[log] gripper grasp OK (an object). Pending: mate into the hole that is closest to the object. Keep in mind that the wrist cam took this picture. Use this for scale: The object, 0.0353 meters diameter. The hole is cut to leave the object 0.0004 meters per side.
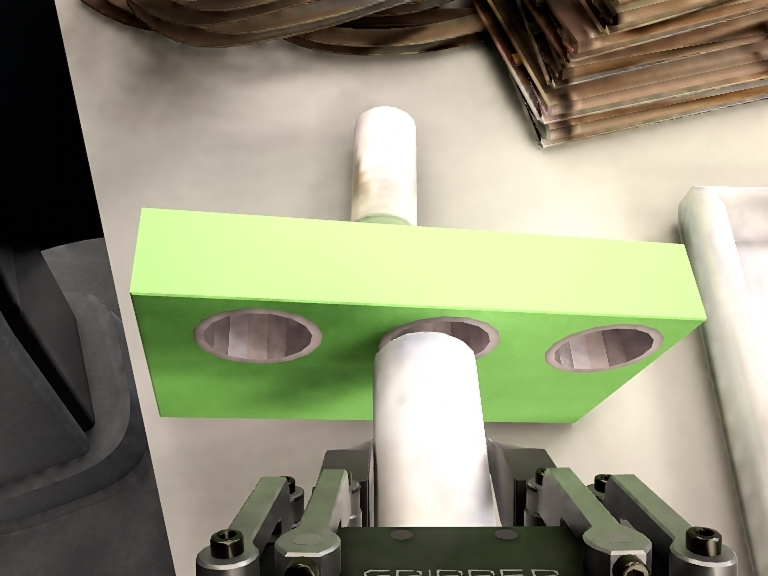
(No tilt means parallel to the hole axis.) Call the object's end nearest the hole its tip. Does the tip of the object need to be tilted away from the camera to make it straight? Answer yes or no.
no
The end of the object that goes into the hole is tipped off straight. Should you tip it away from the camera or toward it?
toward
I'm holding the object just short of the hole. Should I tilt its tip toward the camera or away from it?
Toward the camera.
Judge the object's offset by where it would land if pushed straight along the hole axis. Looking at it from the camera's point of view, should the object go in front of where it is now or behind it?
behind
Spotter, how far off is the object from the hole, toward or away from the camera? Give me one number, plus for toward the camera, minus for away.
+5.1 mm
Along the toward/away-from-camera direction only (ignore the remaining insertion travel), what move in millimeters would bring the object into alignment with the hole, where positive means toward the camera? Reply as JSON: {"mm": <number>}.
{"mm": -5.1}
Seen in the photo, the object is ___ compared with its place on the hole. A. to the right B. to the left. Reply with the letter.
B
